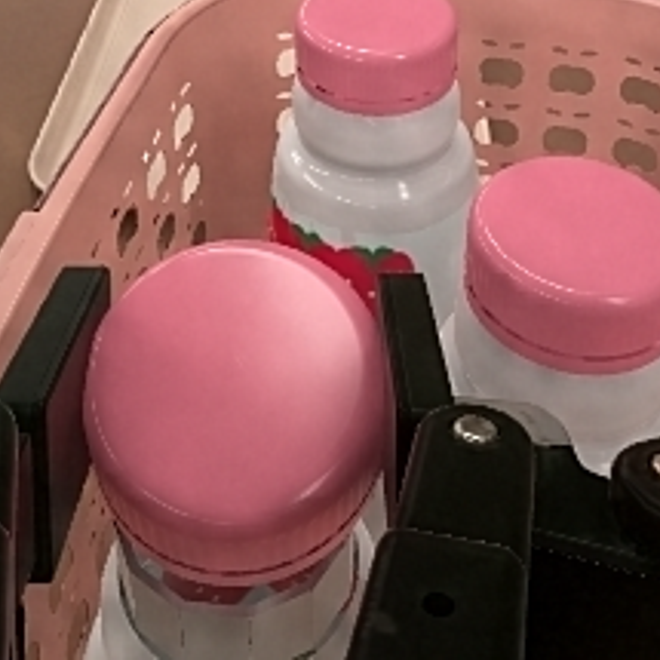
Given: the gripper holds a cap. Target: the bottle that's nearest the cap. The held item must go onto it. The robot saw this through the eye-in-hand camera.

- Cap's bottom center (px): [240, 424]
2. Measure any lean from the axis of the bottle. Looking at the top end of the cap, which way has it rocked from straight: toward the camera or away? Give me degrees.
Toward the camera, 14°
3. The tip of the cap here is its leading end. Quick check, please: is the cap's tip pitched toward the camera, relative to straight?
No
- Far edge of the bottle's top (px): [227, 392]
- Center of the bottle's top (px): [234, 493]
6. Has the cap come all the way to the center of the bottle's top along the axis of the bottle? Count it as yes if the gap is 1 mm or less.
No
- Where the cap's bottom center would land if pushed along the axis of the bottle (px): [244, 482]
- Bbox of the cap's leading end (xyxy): [93, 292, 384, 585]
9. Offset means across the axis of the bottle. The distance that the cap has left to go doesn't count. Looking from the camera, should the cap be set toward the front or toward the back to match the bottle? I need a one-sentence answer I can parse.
It should be set toward the front.
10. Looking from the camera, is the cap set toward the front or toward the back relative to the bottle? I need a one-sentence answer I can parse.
It is set toward the back.
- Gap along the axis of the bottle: 12.1 mm
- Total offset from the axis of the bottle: 2.2 mm
